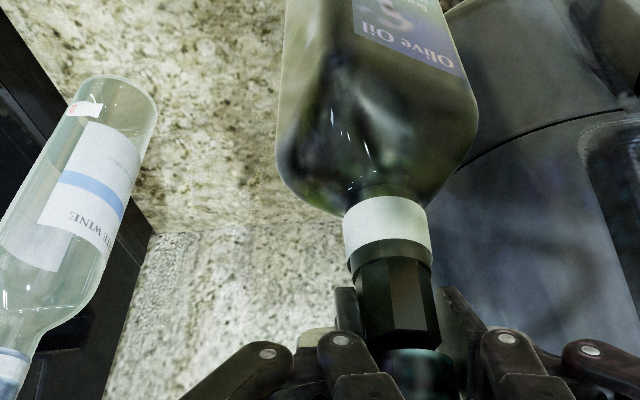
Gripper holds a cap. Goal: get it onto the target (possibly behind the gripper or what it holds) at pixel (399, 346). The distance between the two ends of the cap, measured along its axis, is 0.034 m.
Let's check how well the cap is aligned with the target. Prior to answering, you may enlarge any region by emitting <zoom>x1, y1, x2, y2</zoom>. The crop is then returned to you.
<zoom>320, 230, 490, 400</zoom>
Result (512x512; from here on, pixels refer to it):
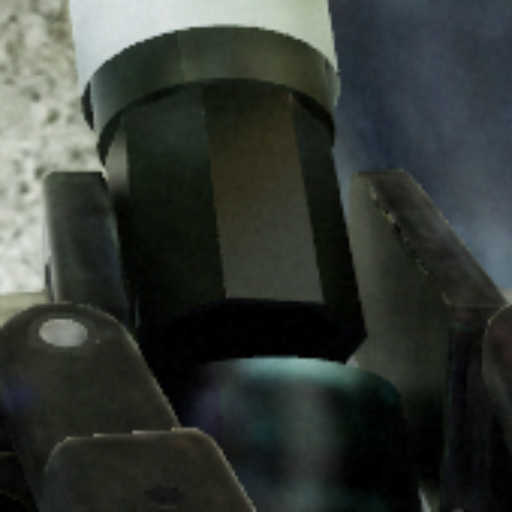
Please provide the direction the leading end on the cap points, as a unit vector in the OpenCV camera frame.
[0.00, -0.77, 0.64]
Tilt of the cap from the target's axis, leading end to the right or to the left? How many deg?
0.4 degrees right
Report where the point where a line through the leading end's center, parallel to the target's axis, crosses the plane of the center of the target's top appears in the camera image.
[247, 372]
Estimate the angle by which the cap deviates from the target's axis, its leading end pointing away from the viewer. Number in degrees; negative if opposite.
-1.4
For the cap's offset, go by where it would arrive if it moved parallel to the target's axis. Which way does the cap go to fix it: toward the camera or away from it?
Toward the camera, 6 mm.
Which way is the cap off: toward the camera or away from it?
Away from the camera, 6 mm.
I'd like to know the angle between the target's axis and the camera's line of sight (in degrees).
66.8
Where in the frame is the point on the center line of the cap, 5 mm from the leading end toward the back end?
[258, 462]
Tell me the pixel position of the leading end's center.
[252, 413]
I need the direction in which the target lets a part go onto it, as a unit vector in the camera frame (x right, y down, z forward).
[-0.01, -0.75, 0.66]
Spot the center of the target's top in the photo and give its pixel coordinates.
[240, 350]
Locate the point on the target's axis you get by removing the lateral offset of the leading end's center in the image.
[245, 393]
